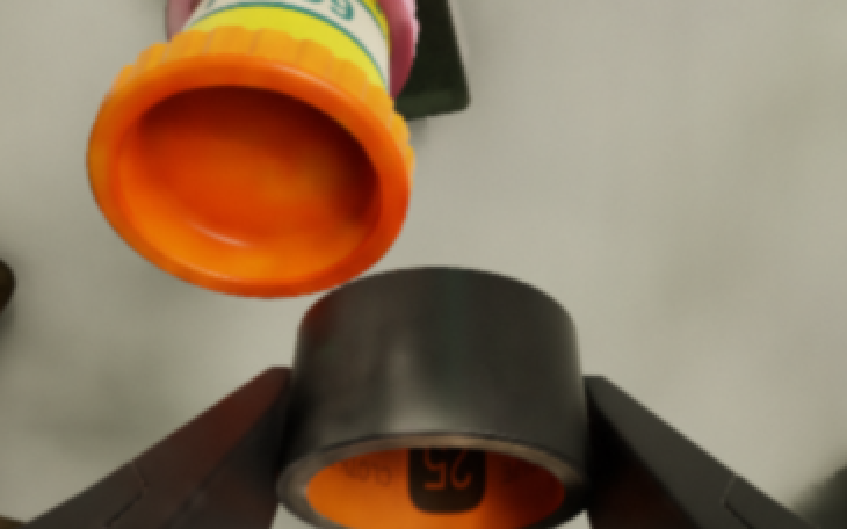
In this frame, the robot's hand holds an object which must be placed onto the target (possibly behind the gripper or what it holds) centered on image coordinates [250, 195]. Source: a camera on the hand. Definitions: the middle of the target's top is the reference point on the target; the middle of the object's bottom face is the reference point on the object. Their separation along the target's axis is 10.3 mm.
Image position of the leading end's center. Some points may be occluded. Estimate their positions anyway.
(437, 343)
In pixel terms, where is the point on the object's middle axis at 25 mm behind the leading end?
(433, 496)
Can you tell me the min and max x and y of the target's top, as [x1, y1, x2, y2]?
[85, 60, 408, 302]
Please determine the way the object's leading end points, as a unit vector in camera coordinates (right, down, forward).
[0.00, -0.74, 0.68]
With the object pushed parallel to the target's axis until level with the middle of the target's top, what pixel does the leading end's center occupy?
(437, 297)
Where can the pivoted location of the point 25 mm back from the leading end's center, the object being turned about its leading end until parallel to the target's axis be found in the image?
(436, 484)
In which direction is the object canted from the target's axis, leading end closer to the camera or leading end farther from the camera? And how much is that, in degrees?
closer, 9 degrees
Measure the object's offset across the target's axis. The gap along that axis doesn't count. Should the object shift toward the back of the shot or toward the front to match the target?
Toward the front
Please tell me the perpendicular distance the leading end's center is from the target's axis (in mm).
37.8 mm
